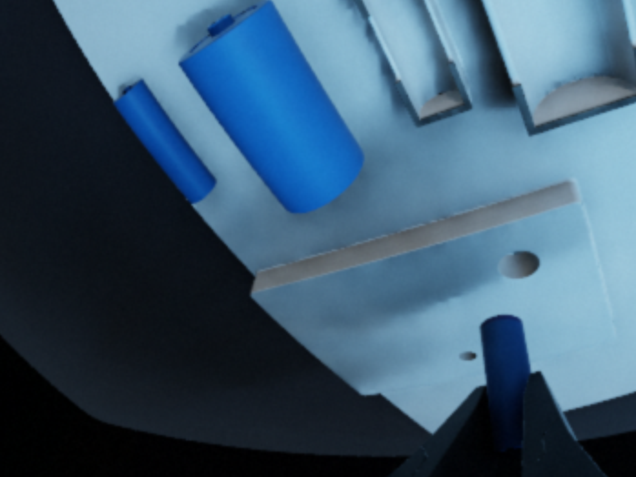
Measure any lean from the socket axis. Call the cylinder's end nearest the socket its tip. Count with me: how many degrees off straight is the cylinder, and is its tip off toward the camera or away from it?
4 degrees, toward the camera.

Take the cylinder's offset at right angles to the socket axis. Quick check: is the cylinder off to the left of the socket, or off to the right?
It's off to the left.

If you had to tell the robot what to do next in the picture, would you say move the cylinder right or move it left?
I'd say move it right.
